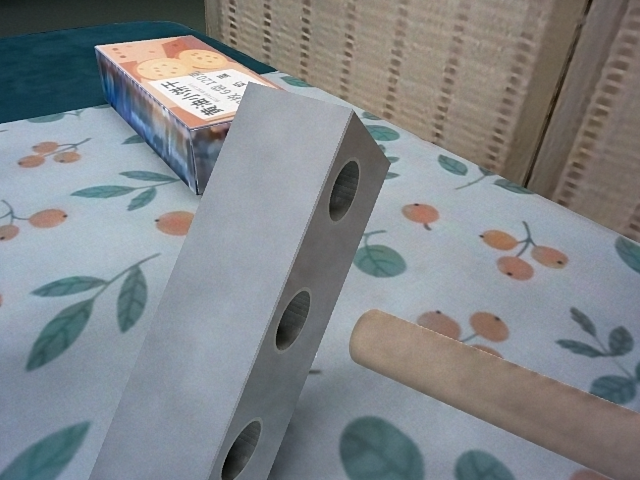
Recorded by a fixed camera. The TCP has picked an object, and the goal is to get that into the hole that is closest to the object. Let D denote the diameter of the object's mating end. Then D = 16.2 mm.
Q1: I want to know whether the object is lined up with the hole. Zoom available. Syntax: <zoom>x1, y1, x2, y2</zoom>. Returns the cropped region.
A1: <zoom>170, 100, 550, 480</zoom>
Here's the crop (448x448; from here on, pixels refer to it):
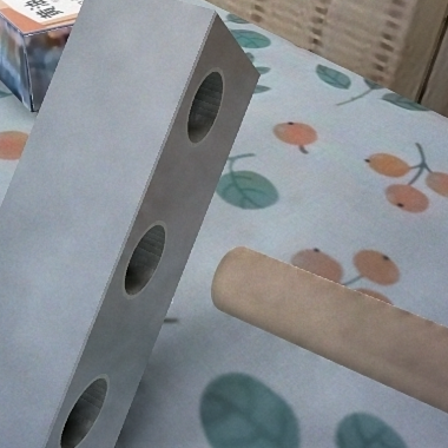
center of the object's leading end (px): [217, 271]
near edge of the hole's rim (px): [132, 254]
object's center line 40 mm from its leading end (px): [384, 342]
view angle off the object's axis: 75 degrees
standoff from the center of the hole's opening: 15 mm
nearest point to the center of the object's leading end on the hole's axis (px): [200, 285]
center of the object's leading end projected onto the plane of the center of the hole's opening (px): [164, 248]

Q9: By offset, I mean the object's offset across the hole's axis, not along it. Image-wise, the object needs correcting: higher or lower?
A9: Lower

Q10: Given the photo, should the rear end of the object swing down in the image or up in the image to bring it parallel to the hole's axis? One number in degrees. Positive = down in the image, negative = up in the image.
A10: +1

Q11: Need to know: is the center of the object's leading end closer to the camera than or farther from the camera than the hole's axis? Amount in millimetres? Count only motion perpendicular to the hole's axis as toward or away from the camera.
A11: farther, 8 mm

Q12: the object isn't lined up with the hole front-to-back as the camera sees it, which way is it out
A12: back, away from the camera
